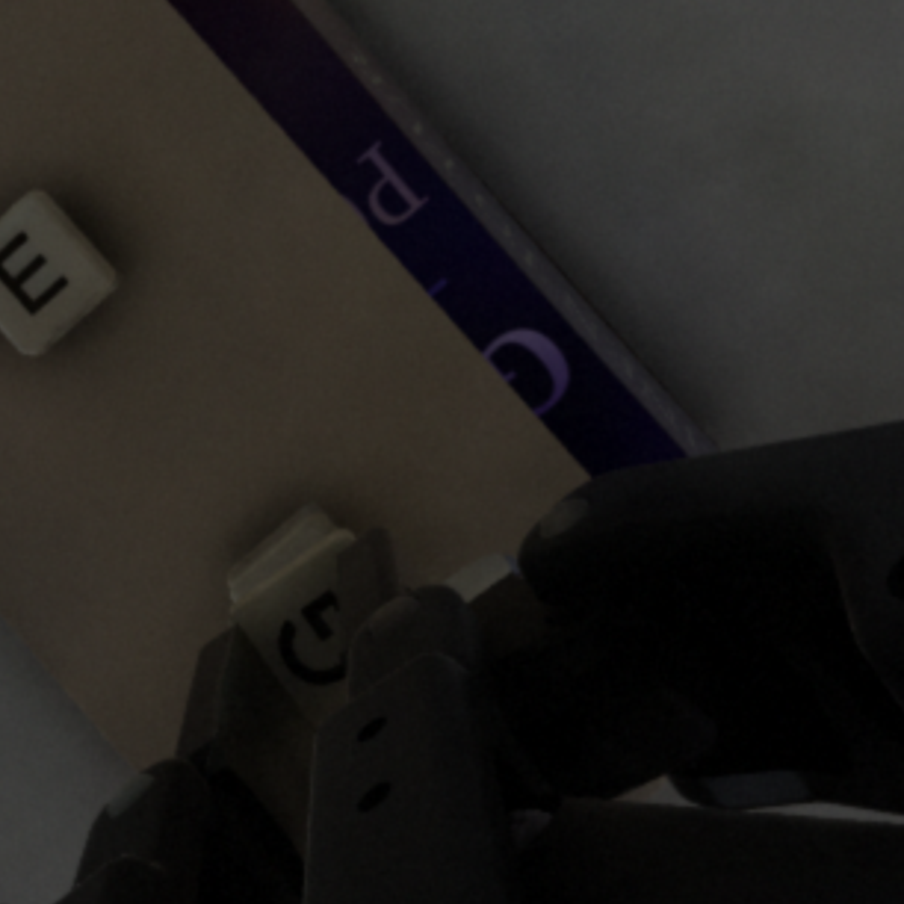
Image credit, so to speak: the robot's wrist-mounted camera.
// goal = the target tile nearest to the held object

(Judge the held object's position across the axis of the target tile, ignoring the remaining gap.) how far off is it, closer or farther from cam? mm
closer, 9.5 mm

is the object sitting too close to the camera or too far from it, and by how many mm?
too close to the camera, 9.5 mm

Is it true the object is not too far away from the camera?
Yes

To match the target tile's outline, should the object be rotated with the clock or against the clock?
against

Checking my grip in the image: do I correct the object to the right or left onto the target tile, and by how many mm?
Left, 2.9 mm
